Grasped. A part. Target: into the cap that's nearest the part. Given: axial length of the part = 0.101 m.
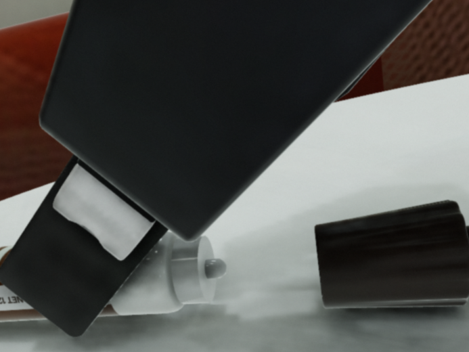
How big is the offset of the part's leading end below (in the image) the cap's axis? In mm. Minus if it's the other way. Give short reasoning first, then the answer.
Leading end at (226, 267), cap at (318, 266)
Gap along the axis ≈ 16.9 mm
Pushed straight in, it lands at (317, 257)
Its miss has a component of 9.3 px up in the image
Scale that way ≈ 5.3 px/mm
Offset = 9.3 / 5.3 = 1.8 mm
Answer: -1.8
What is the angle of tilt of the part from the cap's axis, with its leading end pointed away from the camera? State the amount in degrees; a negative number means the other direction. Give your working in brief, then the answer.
If it were straight, the part would be seen about 97° from end-on
It's seen about 103° from end-on
Its tail end leans 103 - 97 = 6° away from the camera, so its leading end points towards the camera
Answer: -6
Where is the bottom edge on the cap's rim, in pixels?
(323, 304)
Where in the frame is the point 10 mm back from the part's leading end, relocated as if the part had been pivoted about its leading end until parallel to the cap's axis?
(176, 273)
